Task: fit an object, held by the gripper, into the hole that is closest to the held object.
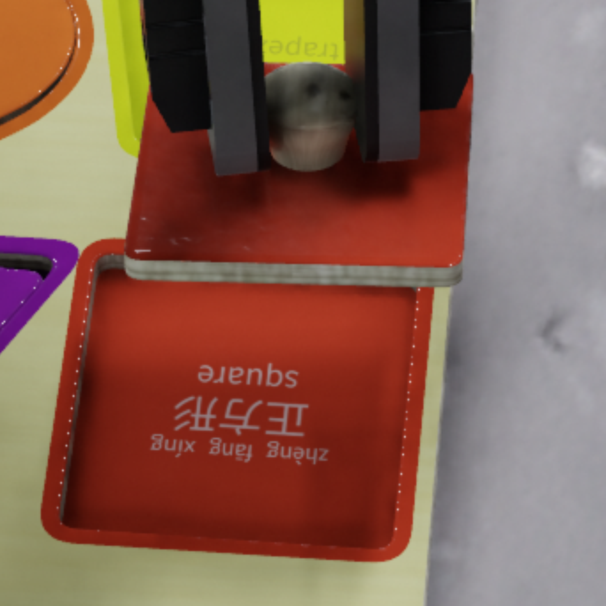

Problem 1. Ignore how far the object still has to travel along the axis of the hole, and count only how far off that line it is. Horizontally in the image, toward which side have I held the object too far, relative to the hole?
The right.
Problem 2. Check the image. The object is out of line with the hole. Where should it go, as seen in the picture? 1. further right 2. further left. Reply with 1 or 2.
2
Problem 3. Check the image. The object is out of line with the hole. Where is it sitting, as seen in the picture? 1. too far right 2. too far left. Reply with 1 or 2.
1
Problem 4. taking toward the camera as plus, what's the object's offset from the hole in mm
-8 mm
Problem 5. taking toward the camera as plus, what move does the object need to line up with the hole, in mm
+8 mm
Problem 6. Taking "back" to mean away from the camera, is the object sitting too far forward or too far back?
too far back
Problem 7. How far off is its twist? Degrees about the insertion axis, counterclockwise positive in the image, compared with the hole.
+2.1
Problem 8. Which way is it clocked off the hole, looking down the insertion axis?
Counterclockwise
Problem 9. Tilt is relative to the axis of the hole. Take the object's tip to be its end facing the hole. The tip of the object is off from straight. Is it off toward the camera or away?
toward
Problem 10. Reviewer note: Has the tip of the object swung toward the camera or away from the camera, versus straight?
The tip has swung 16.2° toward the camera.
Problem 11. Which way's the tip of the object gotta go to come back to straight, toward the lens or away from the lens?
Away
